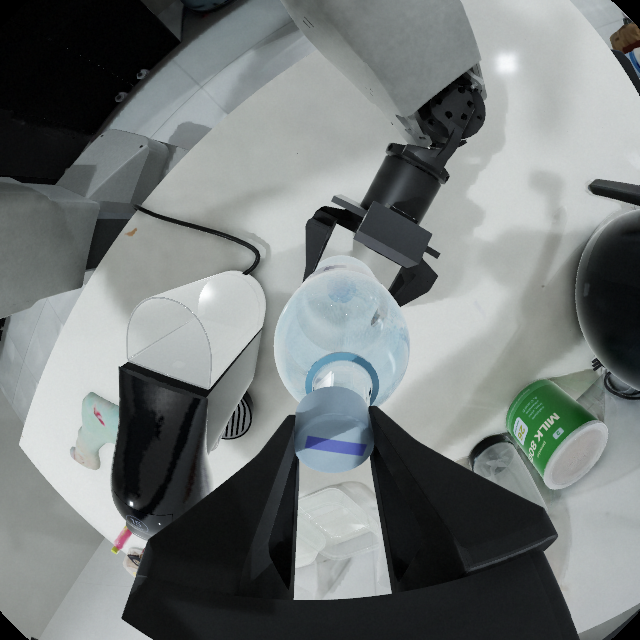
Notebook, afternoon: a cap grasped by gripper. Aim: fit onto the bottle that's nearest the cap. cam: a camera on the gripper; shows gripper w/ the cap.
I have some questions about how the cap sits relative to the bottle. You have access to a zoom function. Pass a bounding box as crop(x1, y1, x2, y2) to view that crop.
crop(250, 320, 400, 470)
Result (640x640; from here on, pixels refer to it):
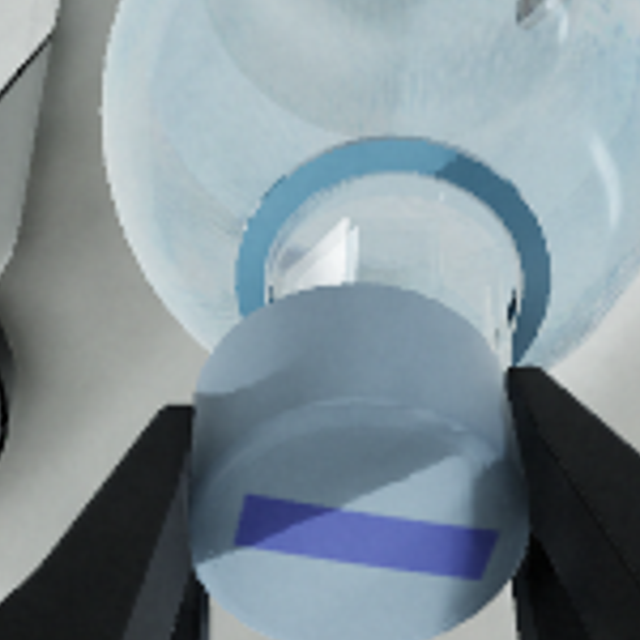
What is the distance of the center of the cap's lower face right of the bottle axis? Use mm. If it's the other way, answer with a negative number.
-4
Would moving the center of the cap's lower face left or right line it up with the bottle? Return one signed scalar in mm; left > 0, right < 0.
-4
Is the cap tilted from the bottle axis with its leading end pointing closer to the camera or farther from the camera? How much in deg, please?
2° closer
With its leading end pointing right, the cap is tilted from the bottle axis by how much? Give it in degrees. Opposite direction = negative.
-4
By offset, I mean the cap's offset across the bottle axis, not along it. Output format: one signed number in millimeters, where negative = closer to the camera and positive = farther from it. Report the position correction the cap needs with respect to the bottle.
-2
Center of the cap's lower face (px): x=351, y=417
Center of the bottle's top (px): x=393, y=384
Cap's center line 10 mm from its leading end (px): x=356, y=486
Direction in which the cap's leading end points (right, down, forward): [-0.01, -0.30, 0.95]
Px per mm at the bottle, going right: 11.1
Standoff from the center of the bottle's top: 2 mm
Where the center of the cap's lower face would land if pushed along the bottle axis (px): x=351, y=405
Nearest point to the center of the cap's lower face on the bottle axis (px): x=392, y=396
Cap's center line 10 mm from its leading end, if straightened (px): x=347, y=483
